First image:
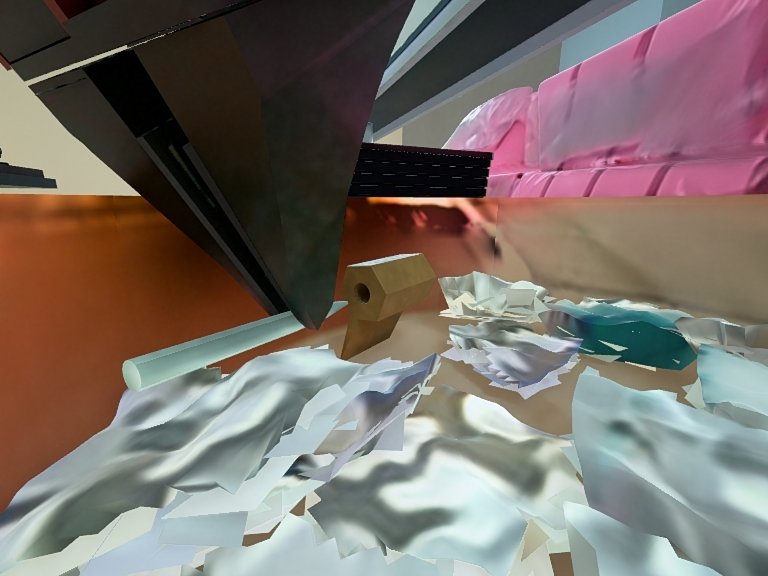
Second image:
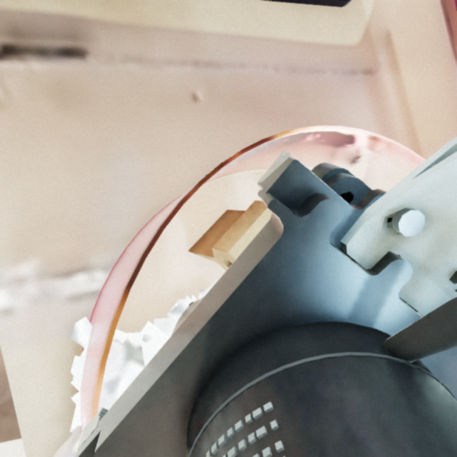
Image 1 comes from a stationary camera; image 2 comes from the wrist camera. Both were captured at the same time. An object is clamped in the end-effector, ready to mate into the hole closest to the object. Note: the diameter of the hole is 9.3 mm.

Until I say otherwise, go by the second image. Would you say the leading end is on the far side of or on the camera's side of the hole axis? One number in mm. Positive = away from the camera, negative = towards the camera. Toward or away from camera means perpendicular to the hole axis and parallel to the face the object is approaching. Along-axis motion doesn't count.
1.7
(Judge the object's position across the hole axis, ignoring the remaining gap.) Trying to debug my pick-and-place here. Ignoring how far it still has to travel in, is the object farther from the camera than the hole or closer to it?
Farther
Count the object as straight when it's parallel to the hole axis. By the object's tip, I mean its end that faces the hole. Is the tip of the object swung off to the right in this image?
No.
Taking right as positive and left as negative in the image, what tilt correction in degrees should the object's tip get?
10.2°
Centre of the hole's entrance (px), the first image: (361, 293)
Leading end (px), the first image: (346, 302)
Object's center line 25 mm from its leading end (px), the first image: (305, 317)
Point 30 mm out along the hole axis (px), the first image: (306, 311)
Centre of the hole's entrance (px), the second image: (229, 265)
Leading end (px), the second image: (218, 279)
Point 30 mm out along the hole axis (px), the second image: (194, 306)
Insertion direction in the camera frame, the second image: [0.62, -0.67, 0.41]
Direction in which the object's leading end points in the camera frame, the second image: [0.47, -0.77, 0.43]
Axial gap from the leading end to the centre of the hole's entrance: 10.2 mm
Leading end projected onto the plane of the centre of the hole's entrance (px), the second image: (229, 266)
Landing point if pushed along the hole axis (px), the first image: (363, 297)
